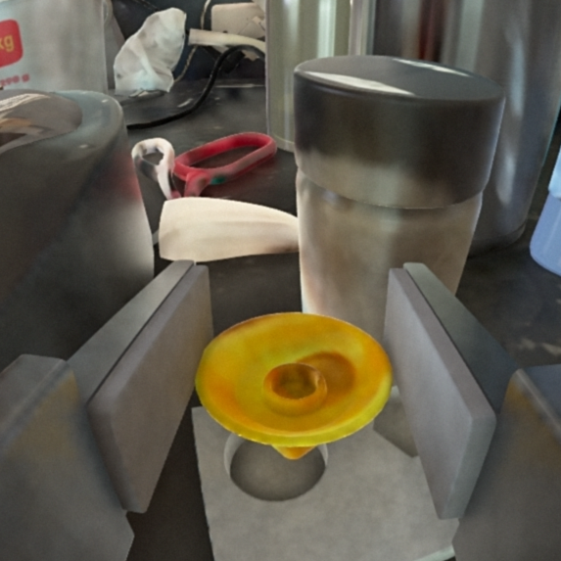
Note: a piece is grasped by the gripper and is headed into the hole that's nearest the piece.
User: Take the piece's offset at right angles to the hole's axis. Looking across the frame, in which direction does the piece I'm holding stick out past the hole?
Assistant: To the right.
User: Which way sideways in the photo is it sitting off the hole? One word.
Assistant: right
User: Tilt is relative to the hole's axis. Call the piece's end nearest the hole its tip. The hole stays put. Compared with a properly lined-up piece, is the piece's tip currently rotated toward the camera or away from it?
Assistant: The tip is rotated 11° toward the camera.
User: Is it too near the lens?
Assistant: Yes
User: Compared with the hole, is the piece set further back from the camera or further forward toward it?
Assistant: Further forward
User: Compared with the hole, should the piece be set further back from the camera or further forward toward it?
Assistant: Further back
